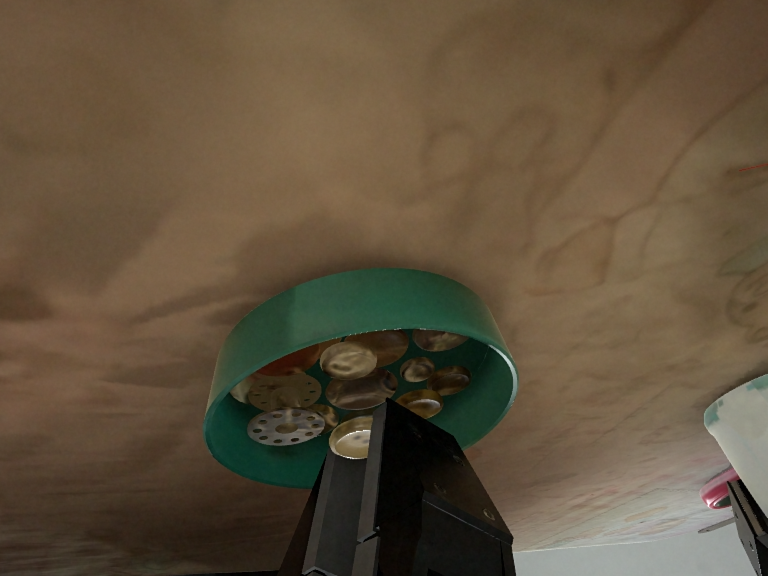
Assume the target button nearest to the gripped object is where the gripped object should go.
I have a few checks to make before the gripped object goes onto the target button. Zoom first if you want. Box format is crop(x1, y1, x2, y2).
crop(270, 350, 420, 500)
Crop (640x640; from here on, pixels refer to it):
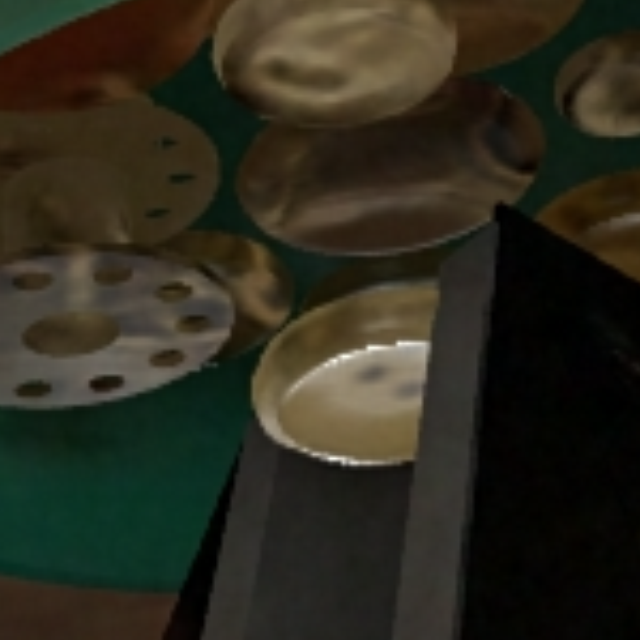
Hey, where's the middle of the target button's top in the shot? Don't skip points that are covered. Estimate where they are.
[394, 182]
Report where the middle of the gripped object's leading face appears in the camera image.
[392, 350]
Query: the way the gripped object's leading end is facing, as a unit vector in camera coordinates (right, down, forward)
[-0.09, -0.68, 0.73]
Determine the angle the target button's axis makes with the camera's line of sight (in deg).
60.0 degrees
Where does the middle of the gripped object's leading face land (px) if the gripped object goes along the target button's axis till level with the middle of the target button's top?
[374, 224]
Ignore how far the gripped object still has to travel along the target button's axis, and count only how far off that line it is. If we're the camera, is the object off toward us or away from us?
away from us
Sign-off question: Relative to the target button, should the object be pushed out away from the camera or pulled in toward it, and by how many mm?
In toward the camera, 6 mm
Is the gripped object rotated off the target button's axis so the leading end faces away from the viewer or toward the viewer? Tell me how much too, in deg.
Away, 4.0 degrees
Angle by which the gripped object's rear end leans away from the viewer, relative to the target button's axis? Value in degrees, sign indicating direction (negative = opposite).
-4.0
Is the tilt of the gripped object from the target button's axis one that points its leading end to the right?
Yes
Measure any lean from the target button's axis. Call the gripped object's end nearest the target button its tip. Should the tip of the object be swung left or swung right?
It should be swung left.
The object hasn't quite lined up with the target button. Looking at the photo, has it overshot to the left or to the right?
It has overshot to the left.
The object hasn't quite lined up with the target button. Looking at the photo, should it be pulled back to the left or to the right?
It should be pulled back to the right.
